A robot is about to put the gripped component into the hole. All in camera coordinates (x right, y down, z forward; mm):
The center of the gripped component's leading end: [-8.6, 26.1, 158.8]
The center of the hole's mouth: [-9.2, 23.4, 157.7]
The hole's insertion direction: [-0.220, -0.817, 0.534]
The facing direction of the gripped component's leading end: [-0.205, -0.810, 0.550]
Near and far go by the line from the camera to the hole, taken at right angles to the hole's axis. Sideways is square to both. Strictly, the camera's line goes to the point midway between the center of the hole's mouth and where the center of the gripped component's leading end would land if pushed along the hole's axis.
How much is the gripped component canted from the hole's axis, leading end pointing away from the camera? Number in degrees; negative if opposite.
+1.0
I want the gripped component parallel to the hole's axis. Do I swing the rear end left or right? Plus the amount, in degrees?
right, 0.8°
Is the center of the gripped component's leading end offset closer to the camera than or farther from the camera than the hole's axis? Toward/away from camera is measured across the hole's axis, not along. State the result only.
farther
